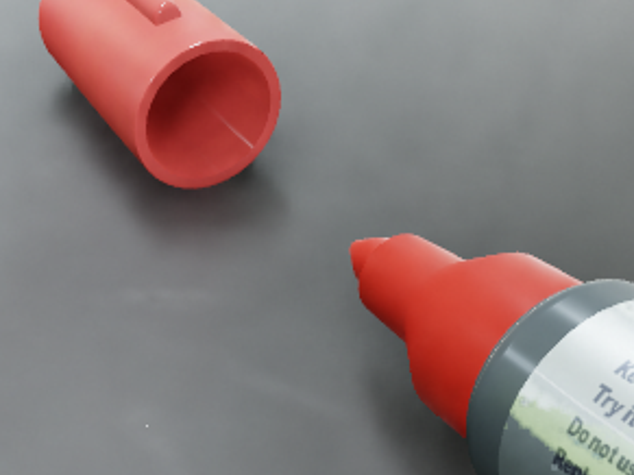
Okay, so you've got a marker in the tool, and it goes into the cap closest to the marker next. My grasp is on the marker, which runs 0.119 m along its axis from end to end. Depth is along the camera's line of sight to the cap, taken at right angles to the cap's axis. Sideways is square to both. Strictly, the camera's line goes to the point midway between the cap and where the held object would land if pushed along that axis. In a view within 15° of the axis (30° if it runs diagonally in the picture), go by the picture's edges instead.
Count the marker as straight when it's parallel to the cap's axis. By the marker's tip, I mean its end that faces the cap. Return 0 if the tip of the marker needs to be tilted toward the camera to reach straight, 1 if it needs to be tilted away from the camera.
0
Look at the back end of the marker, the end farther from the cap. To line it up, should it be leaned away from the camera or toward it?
Away
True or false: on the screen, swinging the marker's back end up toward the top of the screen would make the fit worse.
True
